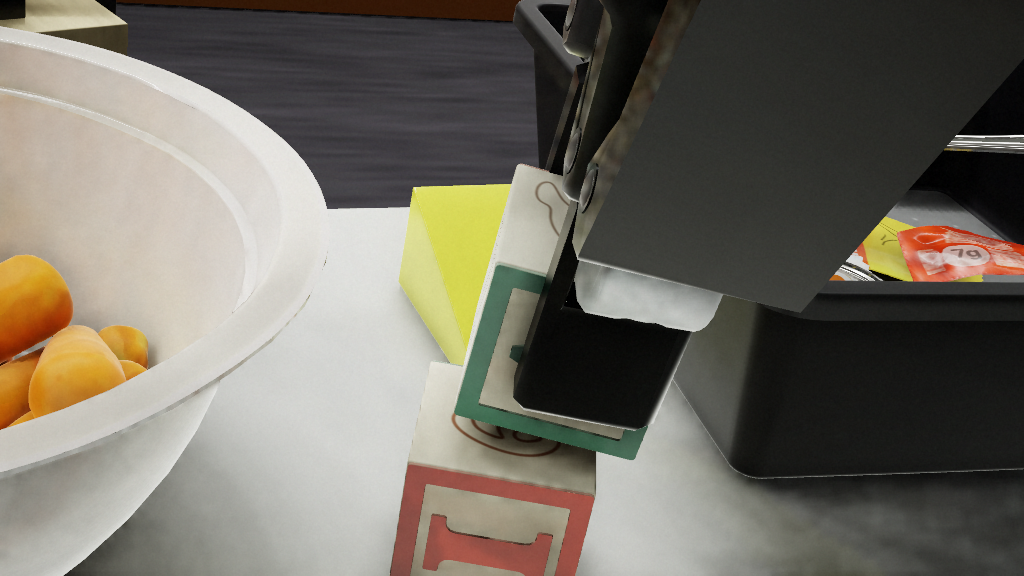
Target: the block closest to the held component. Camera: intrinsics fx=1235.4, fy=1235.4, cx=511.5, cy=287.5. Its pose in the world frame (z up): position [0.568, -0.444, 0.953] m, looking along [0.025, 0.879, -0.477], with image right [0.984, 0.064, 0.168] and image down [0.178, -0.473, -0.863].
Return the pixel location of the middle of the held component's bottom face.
(551, 378)
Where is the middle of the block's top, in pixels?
(508, 423)
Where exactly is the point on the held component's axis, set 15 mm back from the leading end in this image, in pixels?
(575, 308)
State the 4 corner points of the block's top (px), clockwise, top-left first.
(430, 357), (598, 388), (597, 497), (405, 463)
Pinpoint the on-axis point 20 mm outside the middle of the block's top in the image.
(529, 319)
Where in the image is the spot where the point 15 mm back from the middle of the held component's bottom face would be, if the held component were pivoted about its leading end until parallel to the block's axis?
(568, 301)
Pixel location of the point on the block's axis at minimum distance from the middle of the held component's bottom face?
(514, 392)
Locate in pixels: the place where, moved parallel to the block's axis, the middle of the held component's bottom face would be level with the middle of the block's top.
(544, 408)
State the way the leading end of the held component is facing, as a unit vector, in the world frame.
[-0.08, 0.11, -0.99]
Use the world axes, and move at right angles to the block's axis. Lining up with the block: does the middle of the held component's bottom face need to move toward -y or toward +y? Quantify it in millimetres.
-y, 6.0 mm
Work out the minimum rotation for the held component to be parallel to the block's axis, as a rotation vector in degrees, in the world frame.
[-6, -5, 0]
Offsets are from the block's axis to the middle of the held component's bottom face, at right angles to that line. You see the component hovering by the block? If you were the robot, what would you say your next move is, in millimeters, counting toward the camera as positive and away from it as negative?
+6.3 mm
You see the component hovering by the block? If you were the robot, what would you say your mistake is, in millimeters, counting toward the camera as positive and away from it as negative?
-6.3 mm
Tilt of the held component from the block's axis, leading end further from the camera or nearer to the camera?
Further
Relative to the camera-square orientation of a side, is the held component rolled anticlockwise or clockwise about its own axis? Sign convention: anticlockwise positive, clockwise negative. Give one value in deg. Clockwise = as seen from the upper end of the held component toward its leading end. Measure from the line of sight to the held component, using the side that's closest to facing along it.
7
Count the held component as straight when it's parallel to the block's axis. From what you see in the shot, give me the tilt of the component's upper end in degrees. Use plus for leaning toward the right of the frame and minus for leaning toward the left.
5°
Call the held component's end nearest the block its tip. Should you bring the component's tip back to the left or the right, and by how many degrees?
The right, 5°
